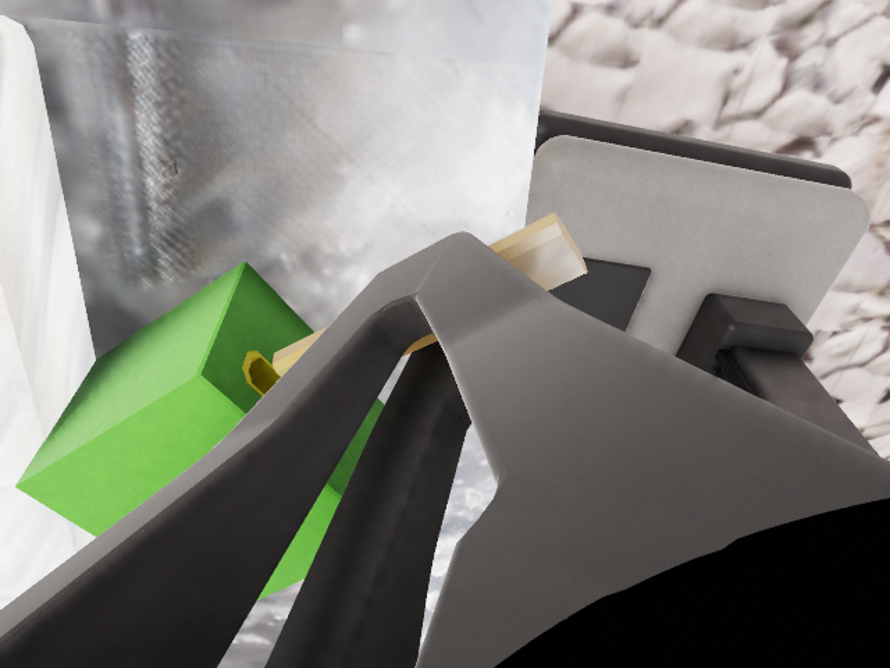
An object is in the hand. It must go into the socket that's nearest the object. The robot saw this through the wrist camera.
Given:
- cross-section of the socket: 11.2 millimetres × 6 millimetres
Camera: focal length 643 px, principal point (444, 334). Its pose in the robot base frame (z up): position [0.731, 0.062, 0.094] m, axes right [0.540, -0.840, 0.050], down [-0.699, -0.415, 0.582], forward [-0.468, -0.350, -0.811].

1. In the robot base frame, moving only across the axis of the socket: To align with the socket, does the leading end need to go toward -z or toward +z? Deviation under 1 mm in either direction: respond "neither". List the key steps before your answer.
Move toward the bottom of the picture ≈ 0.4 mm, along [-0.36, -0.80, 0.48]
Move away from the viewer ≈ -0.3 mm, along [-0.20, -0.44, -0.88]
z: 0.4 × 0.48 + -0.3 × -0.88 = 0.5 mm
Final answer: neither

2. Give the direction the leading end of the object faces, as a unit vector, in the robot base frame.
[-0.90, 0.43, -0.10]

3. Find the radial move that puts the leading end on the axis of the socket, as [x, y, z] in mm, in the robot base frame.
[-0.1, -0.2, 0.5]

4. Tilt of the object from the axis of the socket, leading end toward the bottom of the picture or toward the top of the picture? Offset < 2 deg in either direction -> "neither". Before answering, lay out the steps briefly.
Leading end at (295, 375)
30 mm back along its center line: (472, 290)
If it were straight, that would be at (469, 274)
The difference has a component of 15.0 px toward the bottom of the picture
At about 7.64 px/mm, that's 15.0 / 7.64 = 2.0 mm
Its tail end leans asin(2.0 / 30) = 4° that way, so its leading end points toward the top of the picture
Final answer: up

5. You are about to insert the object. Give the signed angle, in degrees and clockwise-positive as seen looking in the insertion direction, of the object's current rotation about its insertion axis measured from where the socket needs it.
-9°

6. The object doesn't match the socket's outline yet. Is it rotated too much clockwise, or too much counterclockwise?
It's rotated too much counterclockwise.

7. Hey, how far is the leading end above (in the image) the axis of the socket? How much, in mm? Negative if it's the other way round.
+0.4

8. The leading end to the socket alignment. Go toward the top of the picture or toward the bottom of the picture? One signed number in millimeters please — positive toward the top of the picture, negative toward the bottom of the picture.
-0.4

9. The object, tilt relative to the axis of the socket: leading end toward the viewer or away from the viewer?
away

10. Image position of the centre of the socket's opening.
(277, 389)

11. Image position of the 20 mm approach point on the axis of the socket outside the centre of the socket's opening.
(387, 325)

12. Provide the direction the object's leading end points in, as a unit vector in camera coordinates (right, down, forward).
[-0.85, 0.39, 0.36]

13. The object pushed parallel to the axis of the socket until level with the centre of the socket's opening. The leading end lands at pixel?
(276, 386)
